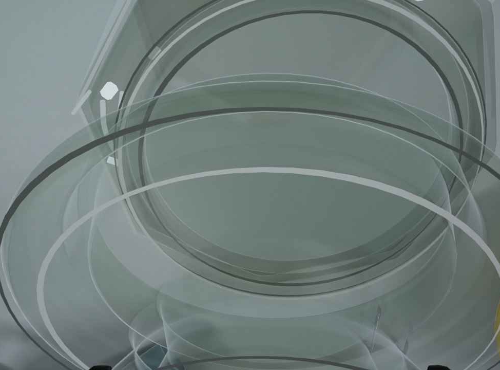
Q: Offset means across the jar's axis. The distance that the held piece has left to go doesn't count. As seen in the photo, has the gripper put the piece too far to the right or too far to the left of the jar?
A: It has put it too far to the left.
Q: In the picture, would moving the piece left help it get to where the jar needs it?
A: No
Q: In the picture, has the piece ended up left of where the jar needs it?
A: Yes
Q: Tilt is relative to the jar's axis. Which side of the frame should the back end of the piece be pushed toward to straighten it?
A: Right
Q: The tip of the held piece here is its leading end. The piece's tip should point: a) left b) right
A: a
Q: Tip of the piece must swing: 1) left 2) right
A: 1
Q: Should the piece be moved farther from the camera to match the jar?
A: Yes
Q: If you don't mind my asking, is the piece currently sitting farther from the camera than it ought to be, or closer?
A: closer
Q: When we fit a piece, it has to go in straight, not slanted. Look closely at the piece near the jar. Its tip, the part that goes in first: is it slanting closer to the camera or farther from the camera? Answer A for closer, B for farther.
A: A
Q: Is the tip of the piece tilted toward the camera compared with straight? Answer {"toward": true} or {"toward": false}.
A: {"toward": true}
